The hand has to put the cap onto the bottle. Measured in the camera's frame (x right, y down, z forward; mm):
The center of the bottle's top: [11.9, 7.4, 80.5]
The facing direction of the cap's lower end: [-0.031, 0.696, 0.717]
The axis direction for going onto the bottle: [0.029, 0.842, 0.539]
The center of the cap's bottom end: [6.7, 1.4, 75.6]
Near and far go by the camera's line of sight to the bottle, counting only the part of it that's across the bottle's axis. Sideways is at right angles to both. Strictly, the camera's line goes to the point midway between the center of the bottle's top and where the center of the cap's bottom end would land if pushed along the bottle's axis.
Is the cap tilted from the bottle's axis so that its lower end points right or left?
Left
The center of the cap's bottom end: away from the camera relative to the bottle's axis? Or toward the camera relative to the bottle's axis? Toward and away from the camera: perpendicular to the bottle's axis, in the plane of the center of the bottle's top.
Toward
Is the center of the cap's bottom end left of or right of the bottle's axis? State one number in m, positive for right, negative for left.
-0.005
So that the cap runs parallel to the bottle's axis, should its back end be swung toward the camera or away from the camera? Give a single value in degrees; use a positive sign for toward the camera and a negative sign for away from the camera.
-13
